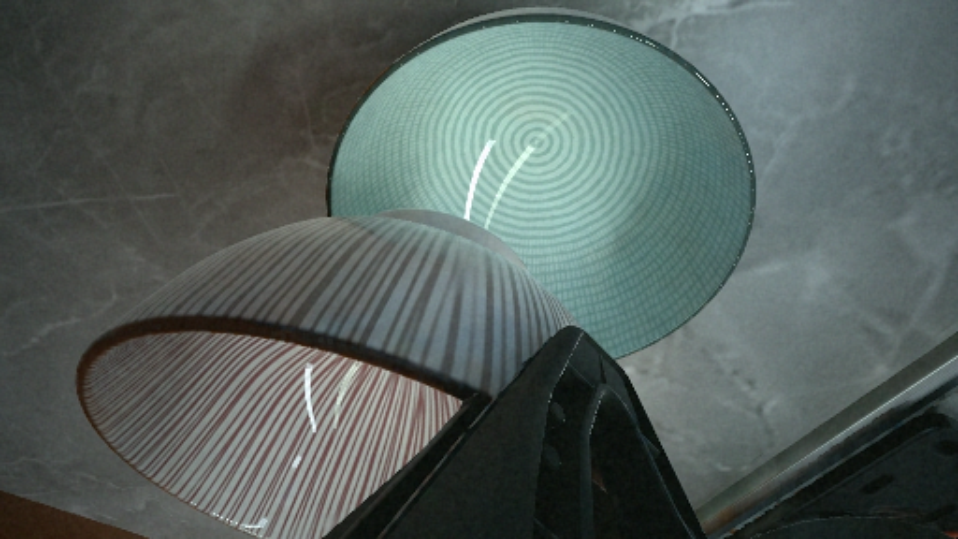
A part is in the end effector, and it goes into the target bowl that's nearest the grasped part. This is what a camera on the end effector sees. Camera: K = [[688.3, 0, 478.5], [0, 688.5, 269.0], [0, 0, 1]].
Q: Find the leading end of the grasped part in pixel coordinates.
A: x=439, y=276
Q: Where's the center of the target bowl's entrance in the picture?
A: x=535, y=226
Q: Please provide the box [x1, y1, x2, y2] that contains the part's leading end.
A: [345, 204, 535, 335]
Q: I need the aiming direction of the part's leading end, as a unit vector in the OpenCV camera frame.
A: [0.24, -0.75, 0.62]
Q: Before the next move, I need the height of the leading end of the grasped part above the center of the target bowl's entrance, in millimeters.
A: 18.8
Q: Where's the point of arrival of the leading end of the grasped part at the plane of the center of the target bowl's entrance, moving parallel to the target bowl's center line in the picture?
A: x=447, y=233
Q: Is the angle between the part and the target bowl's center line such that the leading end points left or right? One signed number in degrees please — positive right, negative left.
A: 9
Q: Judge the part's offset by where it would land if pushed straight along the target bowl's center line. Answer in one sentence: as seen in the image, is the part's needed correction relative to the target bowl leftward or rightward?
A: Its needed correction is rightward.
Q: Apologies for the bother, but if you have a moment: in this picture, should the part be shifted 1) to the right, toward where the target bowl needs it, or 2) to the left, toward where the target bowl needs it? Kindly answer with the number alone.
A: 1
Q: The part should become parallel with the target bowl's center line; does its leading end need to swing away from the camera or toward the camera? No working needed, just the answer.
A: away
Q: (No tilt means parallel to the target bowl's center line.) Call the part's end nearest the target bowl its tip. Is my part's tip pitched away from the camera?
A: No.
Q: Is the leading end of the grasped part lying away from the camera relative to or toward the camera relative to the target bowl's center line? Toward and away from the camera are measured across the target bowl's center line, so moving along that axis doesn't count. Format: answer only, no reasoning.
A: away
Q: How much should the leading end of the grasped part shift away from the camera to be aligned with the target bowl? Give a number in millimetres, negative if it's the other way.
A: -5.5
